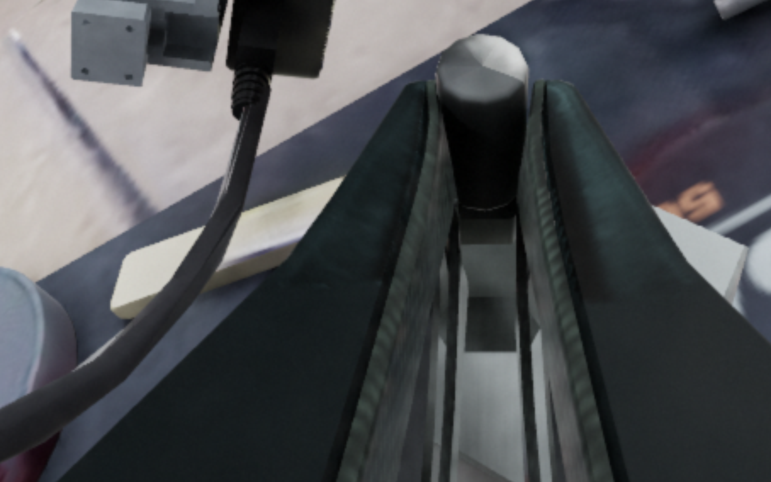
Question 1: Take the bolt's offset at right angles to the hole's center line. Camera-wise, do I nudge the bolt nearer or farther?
nearer
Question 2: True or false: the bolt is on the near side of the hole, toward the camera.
False
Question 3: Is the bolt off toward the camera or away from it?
away
